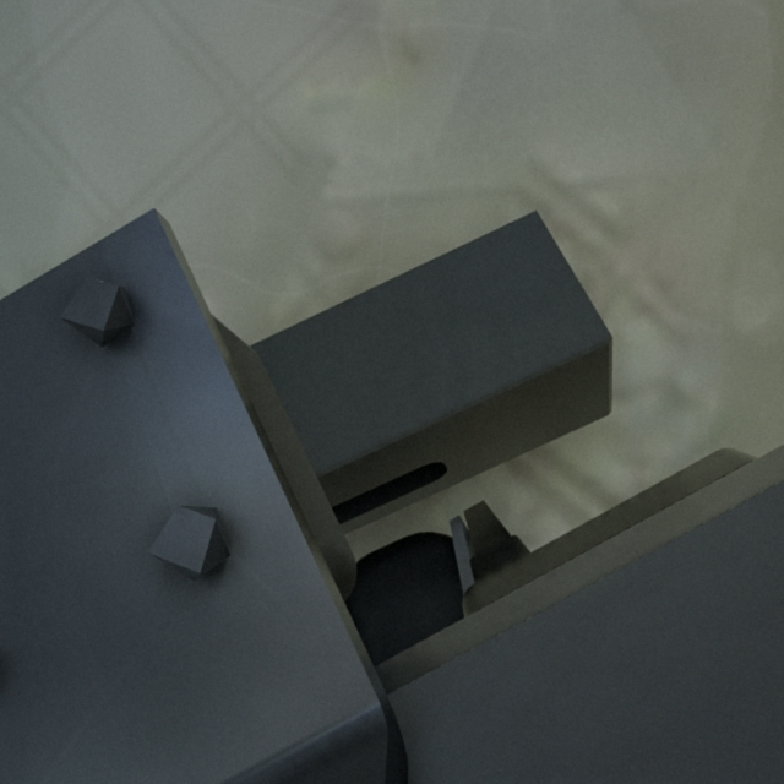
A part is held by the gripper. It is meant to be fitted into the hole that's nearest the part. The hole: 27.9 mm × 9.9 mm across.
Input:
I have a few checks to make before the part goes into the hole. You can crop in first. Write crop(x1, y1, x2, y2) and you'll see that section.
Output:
crop(180, 400, 490, 710)
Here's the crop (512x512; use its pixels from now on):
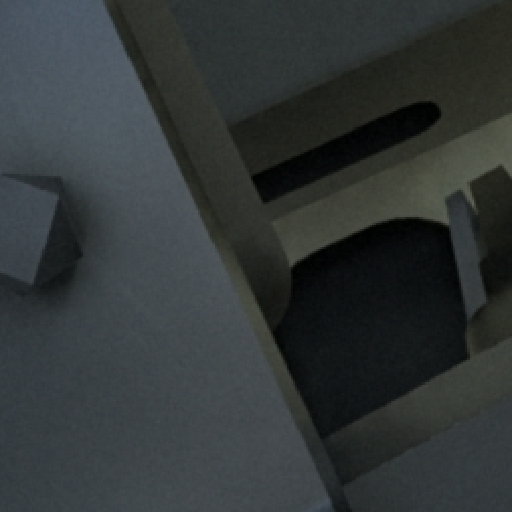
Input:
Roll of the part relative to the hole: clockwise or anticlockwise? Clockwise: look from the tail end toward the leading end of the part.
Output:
clockwise
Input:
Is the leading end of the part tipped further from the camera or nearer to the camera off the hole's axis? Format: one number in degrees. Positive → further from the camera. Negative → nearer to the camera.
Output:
4.9
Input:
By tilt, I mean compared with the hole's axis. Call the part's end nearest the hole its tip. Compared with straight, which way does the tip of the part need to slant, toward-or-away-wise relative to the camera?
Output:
Toward the camera
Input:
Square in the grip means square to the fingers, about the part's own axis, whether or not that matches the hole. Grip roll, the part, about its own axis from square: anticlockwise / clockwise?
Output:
clockwise
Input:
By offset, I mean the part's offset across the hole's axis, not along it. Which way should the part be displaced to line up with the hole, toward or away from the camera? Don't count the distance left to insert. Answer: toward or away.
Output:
toward
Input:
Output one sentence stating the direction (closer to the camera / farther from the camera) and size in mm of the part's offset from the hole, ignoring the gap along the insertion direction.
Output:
The part is 7.6 mm farther from the camera.
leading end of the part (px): [349, 240]
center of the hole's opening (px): [324, 160]
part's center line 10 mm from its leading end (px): [380, 321]
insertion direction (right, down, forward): [-0.35, -0.82, 0.45]
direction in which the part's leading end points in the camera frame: [-0.35, -0.78, 0.52]
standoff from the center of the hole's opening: 7.2 mm
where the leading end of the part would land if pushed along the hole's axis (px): [327, 184]
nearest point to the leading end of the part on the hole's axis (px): [347, 219]
